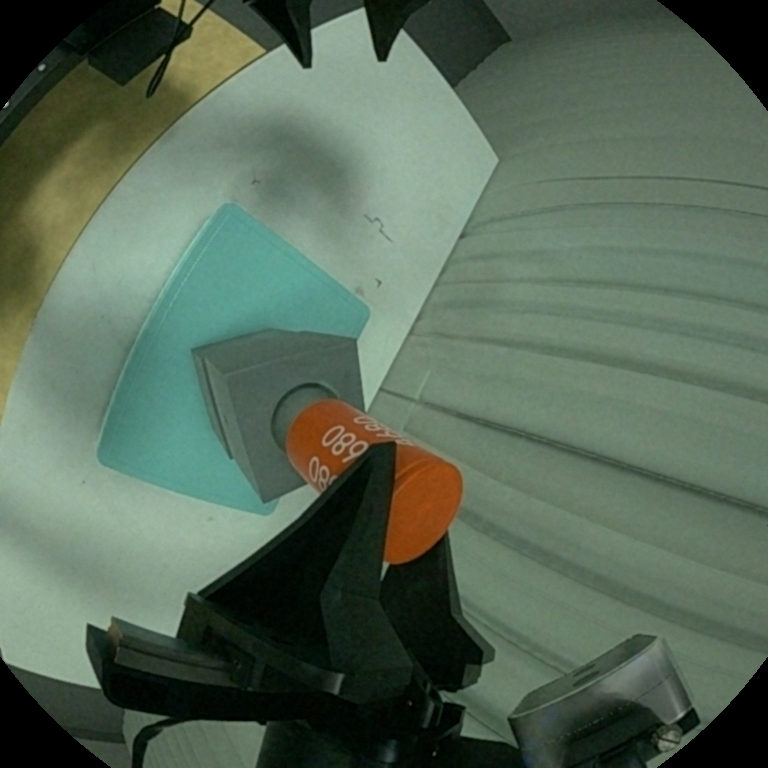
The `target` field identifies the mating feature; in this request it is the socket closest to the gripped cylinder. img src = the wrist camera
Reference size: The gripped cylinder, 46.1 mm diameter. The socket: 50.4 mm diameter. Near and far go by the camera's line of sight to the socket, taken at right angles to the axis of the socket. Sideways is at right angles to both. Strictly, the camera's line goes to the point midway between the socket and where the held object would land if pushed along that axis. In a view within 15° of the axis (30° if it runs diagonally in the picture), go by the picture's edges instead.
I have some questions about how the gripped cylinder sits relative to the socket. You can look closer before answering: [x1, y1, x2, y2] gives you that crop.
[160, 320, 440, 600]
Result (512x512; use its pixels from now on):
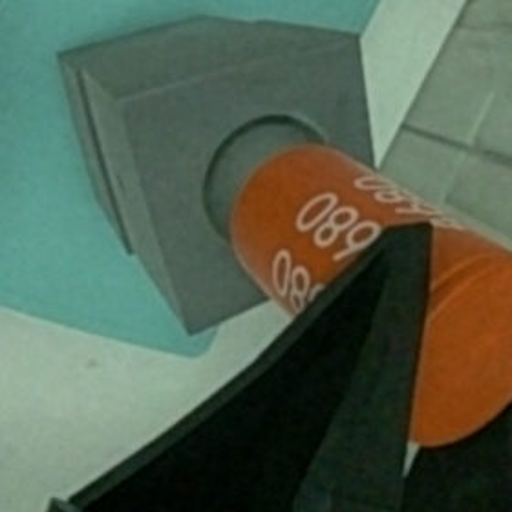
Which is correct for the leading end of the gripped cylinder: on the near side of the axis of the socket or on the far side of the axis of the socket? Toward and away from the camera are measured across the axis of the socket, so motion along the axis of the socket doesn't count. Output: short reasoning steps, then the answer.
Leading end at (300, 217), socket at (271, 185)
Gap along the axis ≈ 32.3 mm
Pushed straight in, it lands at (254, 185)
Its miss has a component of 13.9 px to the near side
Scale that way ≈ 2.42 px/mm
Offset = 13.9 / 2.42 = 5.7 mm
Answer: Near side
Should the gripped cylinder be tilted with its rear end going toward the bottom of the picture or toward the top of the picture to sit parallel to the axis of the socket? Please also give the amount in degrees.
Up, 4°
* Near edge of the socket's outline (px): (217, 148)
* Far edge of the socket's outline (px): (318, 217)
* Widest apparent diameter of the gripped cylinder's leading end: 151 px
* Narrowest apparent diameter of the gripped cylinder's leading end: 122 px
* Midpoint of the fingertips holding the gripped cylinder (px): (452, 278)
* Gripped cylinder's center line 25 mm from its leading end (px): (343, 252)
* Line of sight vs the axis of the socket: 33°
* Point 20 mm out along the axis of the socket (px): (299, 203)
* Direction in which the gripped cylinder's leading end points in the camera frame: [-0.60, -0.25, 0.76]
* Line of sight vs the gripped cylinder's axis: 37°
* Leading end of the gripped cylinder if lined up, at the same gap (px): (319, 216)
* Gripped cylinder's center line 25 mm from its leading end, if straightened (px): (347, 247)
